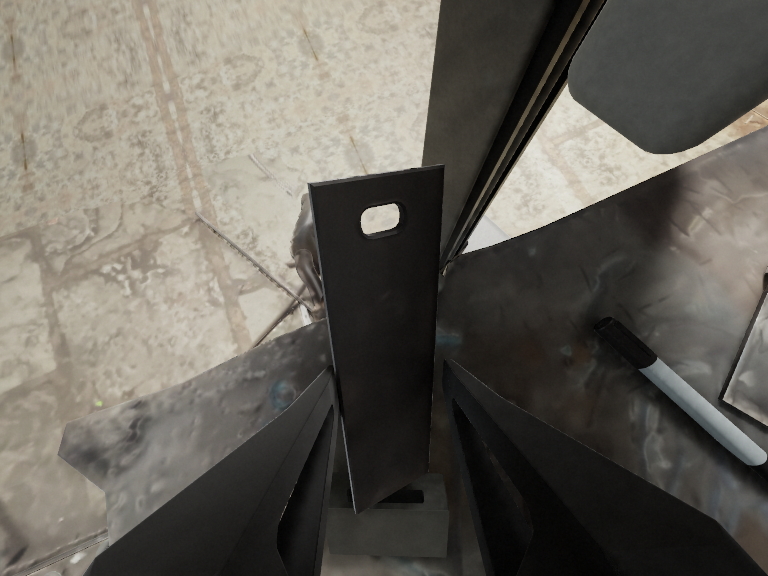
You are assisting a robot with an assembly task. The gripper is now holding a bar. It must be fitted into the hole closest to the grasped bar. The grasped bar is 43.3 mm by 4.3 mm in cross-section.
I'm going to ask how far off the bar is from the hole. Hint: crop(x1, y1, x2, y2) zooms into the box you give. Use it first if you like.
crop(190, 126, 640, 576)
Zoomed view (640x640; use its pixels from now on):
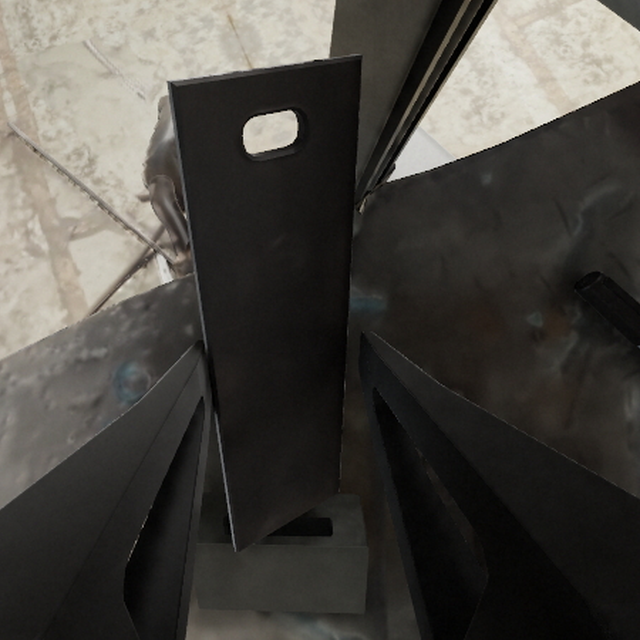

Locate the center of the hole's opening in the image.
(276, 526)

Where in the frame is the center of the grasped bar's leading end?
(289, 516)

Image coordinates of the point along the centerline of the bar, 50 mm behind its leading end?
(286, 425)

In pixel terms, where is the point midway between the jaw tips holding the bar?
(285, 352)

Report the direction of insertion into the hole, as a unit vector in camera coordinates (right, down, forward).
[0.04, 0.94, 0.35]

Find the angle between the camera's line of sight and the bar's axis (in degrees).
28 degrees

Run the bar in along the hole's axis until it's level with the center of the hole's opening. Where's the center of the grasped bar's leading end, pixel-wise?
(290, 556)

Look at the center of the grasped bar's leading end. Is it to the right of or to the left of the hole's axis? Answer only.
Right

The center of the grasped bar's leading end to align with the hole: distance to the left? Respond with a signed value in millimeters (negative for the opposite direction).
4.9

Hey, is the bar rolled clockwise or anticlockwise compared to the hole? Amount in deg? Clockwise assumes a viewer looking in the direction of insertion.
Anticlockwise, 29 degrees

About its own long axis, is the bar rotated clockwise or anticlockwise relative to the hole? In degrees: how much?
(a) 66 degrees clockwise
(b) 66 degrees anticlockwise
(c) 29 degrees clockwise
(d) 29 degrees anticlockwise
d

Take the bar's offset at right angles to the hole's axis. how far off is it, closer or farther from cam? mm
closer, 11.8 mm

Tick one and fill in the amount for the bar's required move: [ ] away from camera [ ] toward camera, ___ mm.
Away from camera, 11.8 mm

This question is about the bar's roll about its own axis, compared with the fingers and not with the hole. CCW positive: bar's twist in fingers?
+25°

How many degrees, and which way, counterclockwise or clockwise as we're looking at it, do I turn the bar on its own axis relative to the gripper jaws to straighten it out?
25 degrees clockwise

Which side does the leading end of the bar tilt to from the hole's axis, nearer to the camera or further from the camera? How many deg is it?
Further, 6 degrees

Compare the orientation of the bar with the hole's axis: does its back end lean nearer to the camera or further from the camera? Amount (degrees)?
Nearer, 6 degrees
